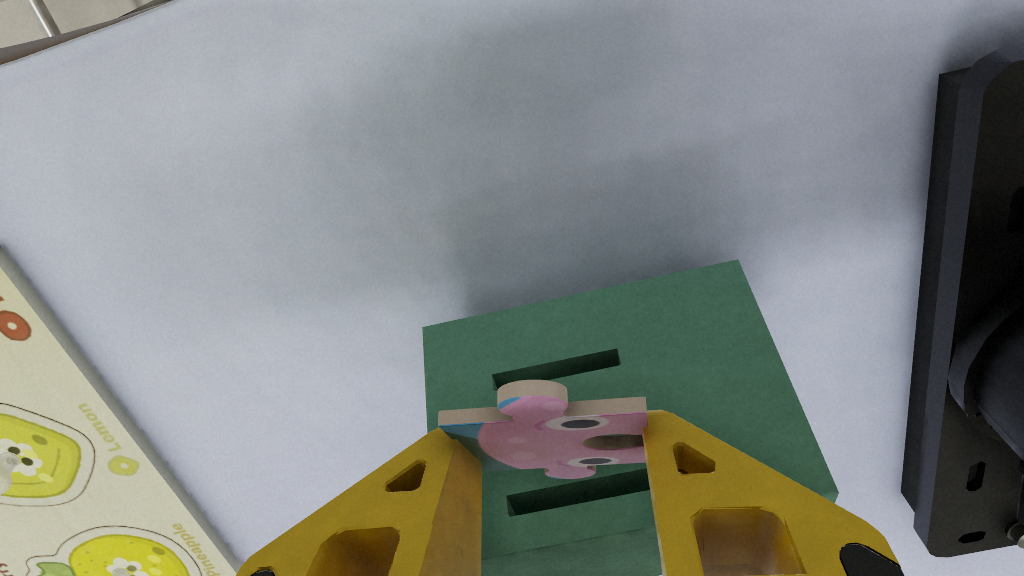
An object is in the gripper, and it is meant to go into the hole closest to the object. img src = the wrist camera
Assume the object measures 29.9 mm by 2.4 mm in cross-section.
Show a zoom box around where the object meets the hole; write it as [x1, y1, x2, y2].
[390, 156, 810, 576]
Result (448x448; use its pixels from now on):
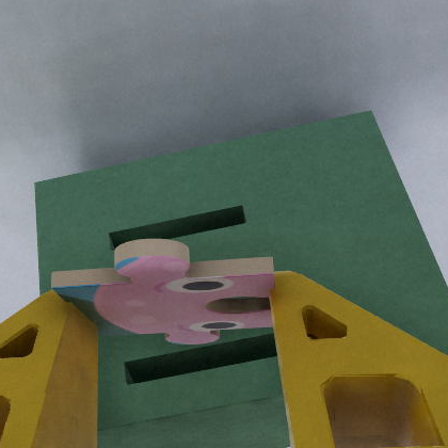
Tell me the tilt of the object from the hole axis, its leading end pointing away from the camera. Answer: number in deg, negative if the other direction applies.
11.5
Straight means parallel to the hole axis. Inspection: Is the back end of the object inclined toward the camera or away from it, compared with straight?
The back end is inclined 11.5° toward the camera.
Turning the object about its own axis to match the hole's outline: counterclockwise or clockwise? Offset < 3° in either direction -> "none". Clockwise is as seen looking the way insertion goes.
counterclockwise
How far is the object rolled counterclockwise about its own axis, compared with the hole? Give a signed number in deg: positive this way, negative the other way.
-8.6
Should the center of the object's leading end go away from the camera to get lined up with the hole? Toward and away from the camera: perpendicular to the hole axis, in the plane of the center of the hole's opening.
yes
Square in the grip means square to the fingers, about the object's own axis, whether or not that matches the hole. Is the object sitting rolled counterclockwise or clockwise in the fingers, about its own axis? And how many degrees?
clockwise, 0.6°
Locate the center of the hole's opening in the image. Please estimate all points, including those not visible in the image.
[201, 358]
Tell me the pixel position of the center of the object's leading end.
[195, 337]
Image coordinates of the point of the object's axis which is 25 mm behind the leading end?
[175, 302]
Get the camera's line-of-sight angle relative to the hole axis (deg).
23.3°
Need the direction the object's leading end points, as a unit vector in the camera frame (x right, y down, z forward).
[0.19, 0.44, 0.88]
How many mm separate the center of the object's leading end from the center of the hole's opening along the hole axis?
24.6 mm
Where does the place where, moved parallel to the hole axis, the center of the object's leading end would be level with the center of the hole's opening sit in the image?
[210, 388]
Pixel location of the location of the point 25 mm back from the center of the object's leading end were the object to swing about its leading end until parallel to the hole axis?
[174, 270]
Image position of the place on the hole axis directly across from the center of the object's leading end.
[185, 306]
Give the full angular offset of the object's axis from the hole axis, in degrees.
11.8°
